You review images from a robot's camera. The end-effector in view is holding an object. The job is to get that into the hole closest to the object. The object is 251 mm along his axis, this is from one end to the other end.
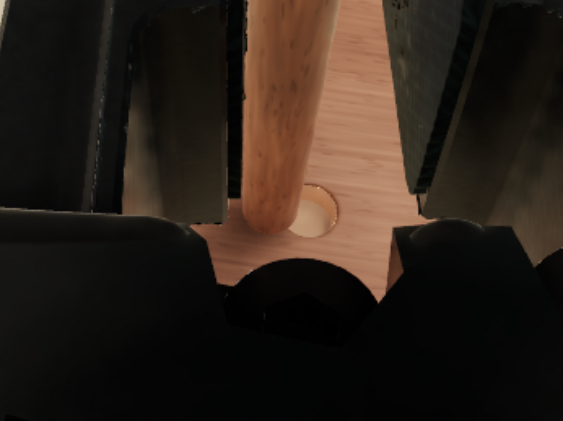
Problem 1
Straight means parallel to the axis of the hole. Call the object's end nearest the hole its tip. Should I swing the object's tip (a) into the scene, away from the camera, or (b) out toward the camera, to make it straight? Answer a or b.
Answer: b

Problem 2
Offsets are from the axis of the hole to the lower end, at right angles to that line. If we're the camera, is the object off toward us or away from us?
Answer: toward us

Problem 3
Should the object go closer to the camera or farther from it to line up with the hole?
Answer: Farther

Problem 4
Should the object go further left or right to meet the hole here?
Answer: right

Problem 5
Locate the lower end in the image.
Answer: (270, 208)

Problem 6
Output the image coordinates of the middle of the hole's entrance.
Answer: (309, 209)

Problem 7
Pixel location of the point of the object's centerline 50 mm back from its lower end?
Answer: (279, 133)

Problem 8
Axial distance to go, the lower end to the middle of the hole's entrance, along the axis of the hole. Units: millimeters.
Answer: 3.2 mm

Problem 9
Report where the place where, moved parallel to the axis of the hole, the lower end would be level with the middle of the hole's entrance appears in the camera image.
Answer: (268, 213)
